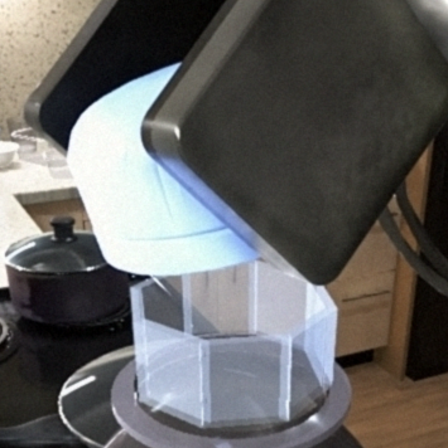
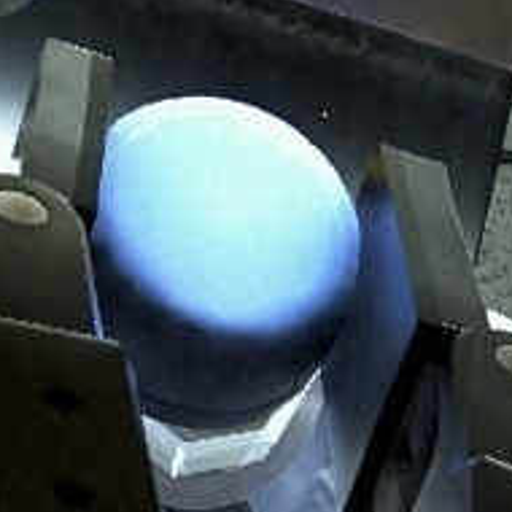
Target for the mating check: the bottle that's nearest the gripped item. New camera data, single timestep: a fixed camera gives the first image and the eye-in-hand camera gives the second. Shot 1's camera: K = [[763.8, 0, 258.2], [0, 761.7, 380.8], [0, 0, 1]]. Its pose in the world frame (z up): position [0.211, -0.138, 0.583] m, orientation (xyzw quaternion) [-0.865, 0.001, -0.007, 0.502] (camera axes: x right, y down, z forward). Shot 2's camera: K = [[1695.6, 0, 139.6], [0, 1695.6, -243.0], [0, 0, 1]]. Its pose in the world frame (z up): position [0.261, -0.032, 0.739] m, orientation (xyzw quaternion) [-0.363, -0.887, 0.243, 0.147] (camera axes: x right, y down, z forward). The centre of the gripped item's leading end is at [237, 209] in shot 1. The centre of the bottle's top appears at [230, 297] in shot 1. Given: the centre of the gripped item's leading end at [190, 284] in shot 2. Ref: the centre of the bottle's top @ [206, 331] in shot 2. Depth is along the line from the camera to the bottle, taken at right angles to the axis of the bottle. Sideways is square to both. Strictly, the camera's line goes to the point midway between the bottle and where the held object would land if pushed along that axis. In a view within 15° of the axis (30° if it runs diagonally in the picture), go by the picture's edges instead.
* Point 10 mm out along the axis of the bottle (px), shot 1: [230, 220]
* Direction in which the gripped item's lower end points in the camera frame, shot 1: [0.26, 0.81, 0.53]
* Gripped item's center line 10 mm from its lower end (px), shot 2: [214, 236]
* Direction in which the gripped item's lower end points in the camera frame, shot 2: [-0.23, 0.71, 0.67]
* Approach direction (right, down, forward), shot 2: [-0.08, 0.54, 0.84]
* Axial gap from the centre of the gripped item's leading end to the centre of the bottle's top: 12.5 mm
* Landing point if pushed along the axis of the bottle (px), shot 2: [178, 315]
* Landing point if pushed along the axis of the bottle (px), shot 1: [238, 308]
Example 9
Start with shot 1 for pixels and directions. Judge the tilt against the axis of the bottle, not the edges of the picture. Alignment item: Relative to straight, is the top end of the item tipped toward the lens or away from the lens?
The top end is tipped 3° toward the lens.
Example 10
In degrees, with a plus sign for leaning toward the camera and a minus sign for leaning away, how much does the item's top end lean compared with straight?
+3°
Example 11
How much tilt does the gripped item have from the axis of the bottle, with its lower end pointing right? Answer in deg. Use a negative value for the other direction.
16
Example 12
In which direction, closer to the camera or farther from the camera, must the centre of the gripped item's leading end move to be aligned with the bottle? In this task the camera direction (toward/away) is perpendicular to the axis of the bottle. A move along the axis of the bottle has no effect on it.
Farther
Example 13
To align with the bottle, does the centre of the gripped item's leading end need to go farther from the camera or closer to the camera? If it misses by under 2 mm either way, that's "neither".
Farther
